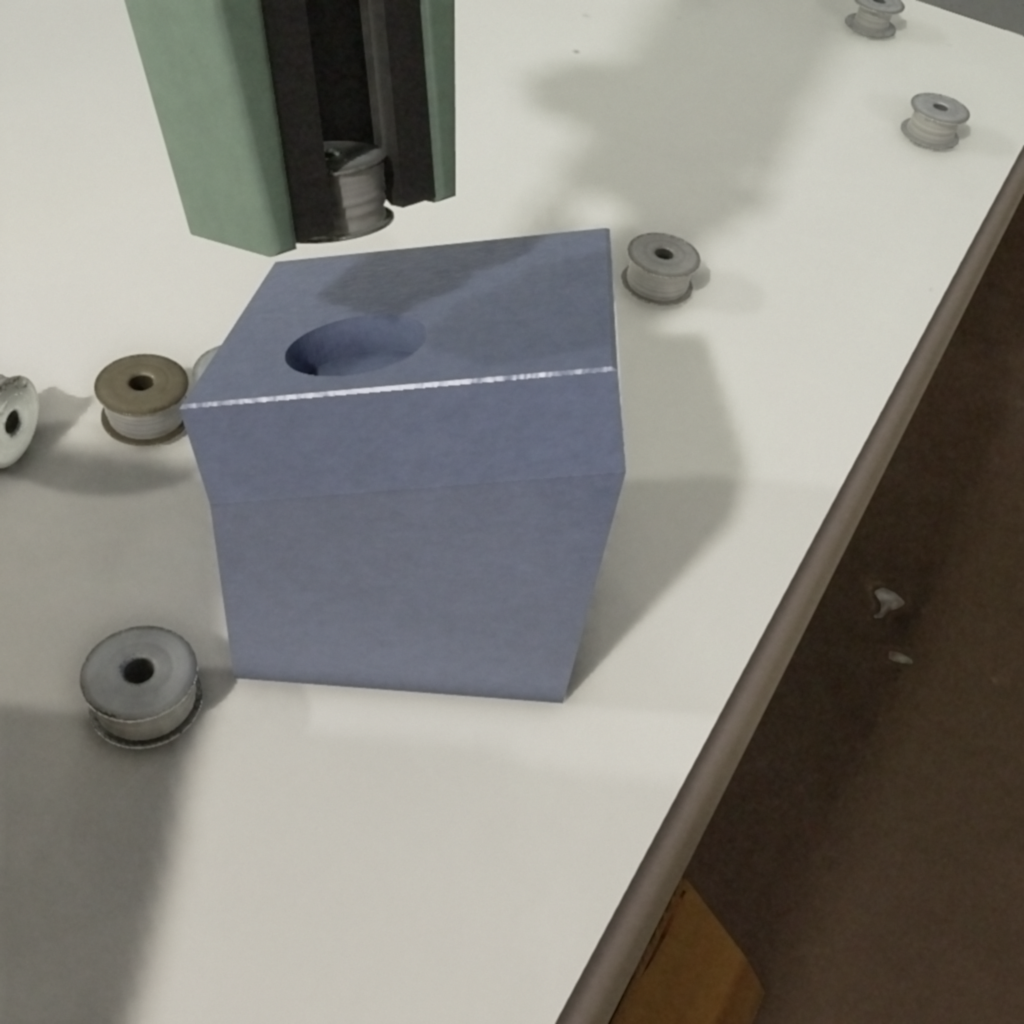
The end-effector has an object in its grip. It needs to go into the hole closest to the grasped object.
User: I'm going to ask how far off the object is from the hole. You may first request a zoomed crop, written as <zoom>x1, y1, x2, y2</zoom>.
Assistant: <zoom>200, 150, 510, 460</zoom>
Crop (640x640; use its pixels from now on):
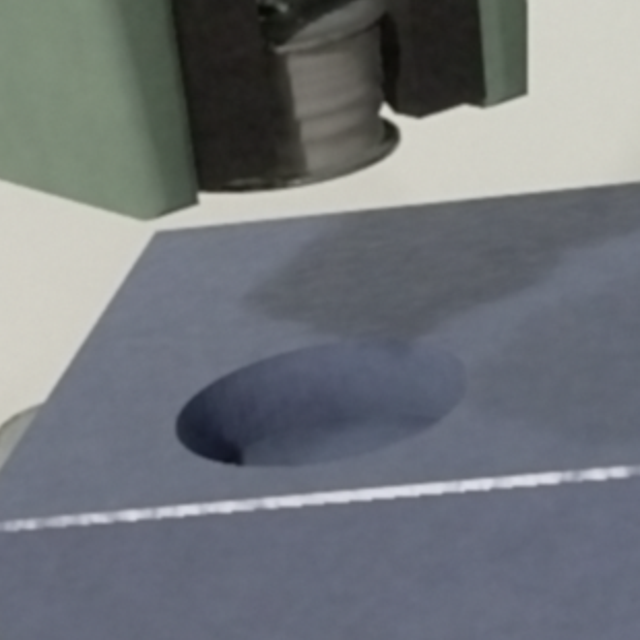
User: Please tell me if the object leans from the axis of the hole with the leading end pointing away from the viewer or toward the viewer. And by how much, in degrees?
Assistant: Toward, 1 degree
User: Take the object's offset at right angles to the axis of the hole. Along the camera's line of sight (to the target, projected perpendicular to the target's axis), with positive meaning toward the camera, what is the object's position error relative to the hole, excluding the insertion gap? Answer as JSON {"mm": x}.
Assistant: {"mm": -2}
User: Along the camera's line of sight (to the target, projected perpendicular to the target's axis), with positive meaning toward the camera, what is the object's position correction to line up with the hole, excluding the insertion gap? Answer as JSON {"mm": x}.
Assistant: {"mm": 2}
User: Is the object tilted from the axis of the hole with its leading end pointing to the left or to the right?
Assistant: Left
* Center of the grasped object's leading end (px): [265, 159]
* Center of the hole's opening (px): [322, 400]
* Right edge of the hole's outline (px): [468, 371]
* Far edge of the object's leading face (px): [257, 122]
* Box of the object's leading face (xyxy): [127, 119, 402, 202]
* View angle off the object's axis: 74 degrees
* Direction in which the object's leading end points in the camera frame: [0.05, 0.86, 0.51]
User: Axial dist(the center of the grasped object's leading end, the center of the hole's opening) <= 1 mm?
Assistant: No
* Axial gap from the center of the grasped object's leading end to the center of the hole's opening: 20 mm
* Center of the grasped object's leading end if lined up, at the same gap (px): [271, 164]
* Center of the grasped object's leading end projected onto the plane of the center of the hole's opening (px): [316, 393]
